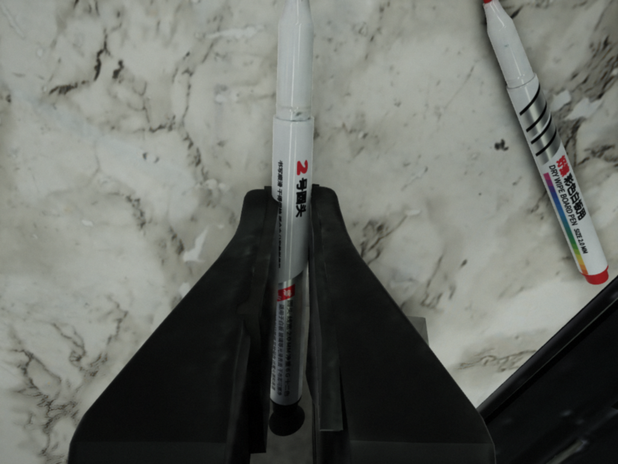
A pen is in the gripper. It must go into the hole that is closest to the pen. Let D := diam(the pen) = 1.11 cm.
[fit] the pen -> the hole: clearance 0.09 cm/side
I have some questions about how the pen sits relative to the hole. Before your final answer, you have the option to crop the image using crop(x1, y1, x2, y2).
crop(160, 294, 330, 464)
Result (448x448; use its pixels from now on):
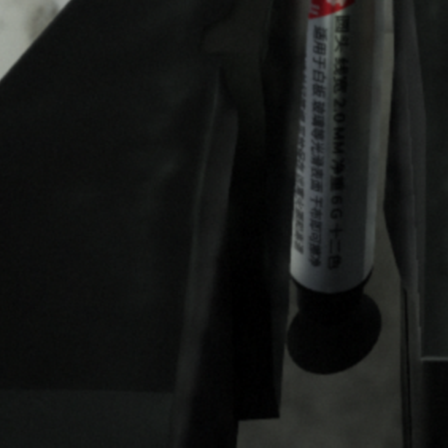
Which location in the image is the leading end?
(329,300)
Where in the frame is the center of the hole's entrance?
(334,330)
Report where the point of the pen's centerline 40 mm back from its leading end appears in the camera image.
(336,55)
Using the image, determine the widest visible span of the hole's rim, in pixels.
101 px
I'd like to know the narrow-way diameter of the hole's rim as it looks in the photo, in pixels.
78 px
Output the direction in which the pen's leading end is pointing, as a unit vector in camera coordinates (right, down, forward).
[-0.05, 0.89, 0.45]
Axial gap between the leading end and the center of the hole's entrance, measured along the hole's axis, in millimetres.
3.5 mm
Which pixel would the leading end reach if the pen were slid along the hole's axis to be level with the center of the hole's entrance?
(335,317)
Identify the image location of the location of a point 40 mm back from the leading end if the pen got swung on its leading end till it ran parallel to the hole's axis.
(241,69)
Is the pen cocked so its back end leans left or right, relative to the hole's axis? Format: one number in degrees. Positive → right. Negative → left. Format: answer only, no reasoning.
15.5
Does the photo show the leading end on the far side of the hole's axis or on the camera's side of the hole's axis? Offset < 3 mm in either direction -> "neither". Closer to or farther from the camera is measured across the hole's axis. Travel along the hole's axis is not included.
neither
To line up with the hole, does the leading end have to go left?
yes
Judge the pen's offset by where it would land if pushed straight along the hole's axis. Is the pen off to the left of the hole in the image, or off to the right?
It's off to the right.
